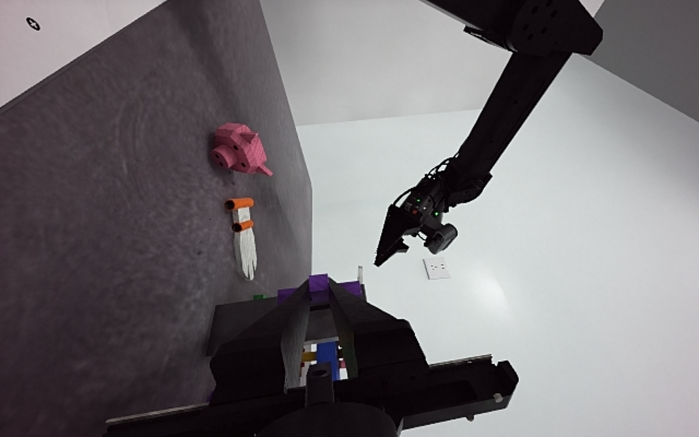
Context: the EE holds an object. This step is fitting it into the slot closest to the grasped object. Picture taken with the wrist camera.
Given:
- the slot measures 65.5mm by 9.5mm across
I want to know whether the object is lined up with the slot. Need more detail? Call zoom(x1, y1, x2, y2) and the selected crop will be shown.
zoom(250, 220, 400, 370)
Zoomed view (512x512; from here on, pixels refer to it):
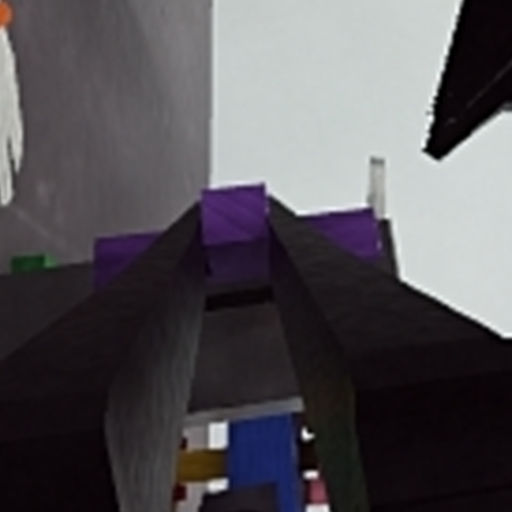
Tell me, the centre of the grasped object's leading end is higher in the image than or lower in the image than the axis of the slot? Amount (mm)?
1.5 mm lower
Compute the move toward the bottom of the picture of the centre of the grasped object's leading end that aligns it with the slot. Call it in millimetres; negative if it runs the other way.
-1.5
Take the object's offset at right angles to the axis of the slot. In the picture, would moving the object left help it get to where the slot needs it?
Yes
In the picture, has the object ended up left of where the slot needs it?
No
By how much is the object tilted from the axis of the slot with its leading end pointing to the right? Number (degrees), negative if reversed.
-7
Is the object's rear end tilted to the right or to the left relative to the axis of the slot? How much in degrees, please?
7° right
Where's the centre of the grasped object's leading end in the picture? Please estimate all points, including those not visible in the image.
[245, 292]
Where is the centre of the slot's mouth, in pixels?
[225, 292]
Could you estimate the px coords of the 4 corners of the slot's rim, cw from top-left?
[120, 292], [328, 262], [331, 293], [119, 324]
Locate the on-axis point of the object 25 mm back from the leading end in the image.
[243, 273]
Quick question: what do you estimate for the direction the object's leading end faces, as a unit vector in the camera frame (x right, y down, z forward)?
[-0.08, 0.54, 0.83]
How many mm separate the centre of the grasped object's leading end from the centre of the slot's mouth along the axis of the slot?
Hard to tell at this size: probably 3 to 30 mm. A closer look would settle it.
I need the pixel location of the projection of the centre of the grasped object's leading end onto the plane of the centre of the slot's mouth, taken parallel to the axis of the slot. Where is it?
[249, 297]
